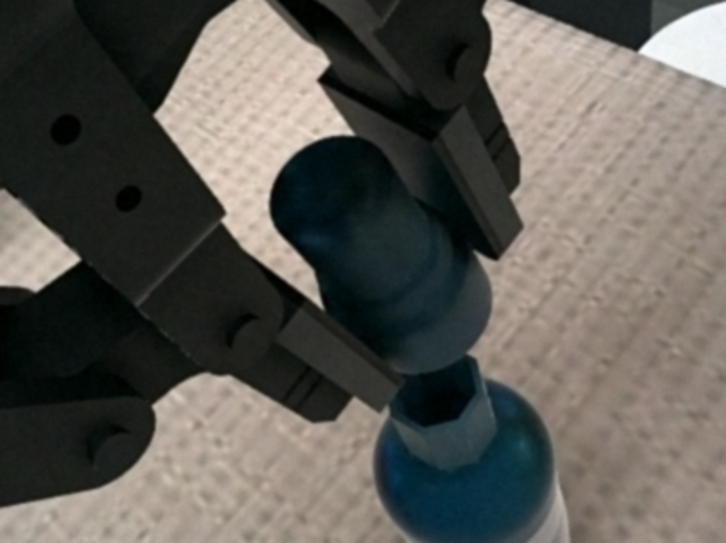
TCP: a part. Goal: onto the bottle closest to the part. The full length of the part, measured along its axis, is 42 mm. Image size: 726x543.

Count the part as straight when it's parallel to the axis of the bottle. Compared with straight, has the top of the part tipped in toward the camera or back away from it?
It has tipped 6 degrees in toward the camera.
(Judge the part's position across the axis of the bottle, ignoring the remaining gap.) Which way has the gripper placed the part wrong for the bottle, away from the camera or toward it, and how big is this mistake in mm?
Away from the camera, 5.1 mm.
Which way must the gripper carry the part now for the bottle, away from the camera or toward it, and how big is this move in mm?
Toward the camera, 5.1 mm.
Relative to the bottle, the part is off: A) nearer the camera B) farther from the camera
B
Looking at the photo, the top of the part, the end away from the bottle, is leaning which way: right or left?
left
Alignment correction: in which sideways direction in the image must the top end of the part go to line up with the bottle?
Right
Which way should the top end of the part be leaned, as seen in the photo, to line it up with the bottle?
Right
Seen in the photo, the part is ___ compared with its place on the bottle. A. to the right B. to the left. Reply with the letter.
A
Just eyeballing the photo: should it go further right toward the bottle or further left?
It should go further left.
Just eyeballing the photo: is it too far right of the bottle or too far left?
It's too far right.
